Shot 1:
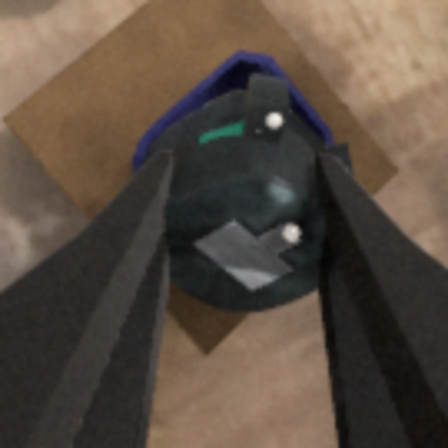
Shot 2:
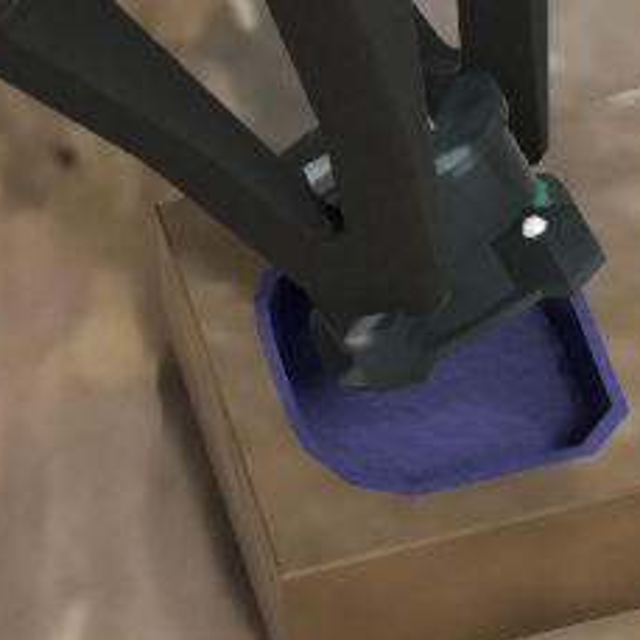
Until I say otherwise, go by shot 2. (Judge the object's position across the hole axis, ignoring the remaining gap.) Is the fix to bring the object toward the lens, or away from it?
Away from the lens, 1.1 mm.

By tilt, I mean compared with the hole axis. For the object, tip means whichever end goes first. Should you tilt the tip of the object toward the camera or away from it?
away

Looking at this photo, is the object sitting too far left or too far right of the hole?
It's sitting too far right.

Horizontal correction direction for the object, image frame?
left

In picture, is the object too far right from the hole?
Yes

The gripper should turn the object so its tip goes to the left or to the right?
So the tip goes to the left.
